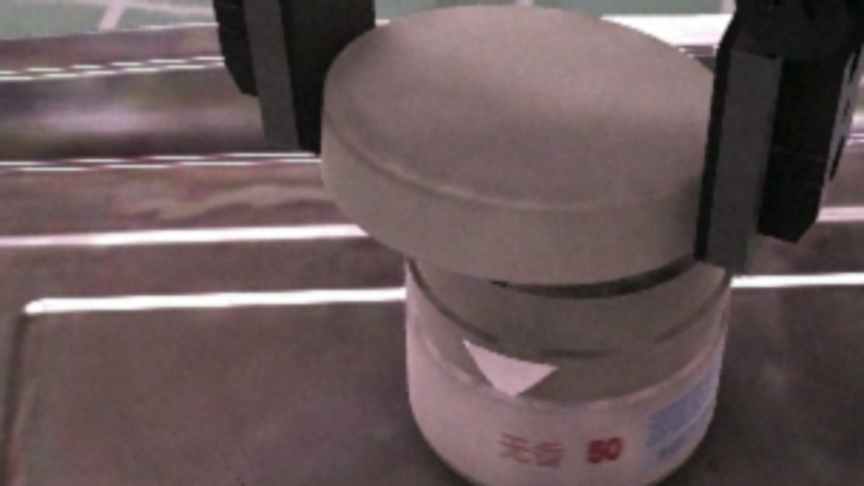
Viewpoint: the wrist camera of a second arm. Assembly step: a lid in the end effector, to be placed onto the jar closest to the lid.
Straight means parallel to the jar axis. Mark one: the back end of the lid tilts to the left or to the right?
right

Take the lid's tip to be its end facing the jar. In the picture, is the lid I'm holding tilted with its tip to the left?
Yes

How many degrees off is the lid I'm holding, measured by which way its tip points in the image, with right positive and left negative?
-4°

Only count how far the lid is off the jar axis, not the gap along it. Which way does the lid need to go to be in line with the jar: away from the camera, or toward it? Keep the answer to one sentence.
It needs to go away from the camera.

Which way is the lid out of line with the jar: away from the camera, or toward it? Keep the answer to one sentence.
It is out of line toward the camera.

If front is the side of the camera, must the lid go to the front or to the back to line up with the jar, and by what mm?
To the back, 11.1 mm.

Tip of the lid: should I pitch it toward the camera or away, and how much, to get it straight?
Away, 12°

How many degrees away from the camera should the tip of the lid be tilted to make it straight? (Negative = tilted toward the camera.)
12°

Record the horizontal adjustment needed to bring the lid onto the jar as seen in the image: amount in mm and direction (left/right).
6.8 mm right

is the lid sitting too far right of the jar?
no
